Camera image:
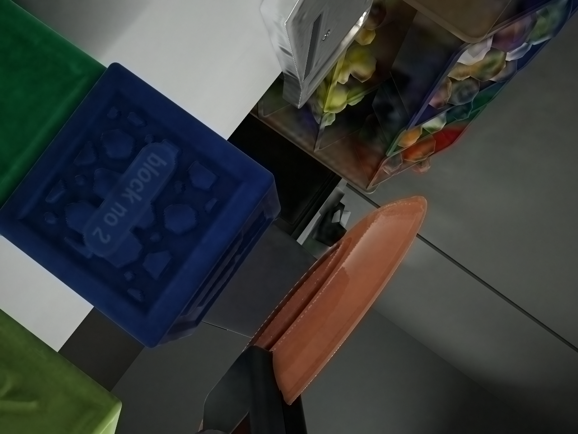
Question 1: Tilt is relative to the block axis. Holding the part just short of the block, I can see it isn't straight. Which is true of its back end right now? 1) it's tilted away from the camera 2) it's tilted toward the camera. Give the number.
1
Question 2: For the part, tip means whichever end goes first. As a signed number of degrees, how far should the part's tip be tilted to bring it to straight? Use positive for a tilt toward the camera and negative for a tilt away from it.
-5.4°
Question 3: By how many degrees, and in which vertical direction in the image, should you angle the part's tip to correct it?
4.0° down
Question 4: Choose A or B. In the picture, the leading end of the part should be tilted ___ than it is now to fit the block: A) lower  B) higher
A
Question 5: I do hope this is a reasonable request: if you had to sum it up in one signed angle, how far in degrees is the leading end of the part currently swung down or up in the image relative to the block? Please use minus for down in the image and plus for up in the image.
+4.0°
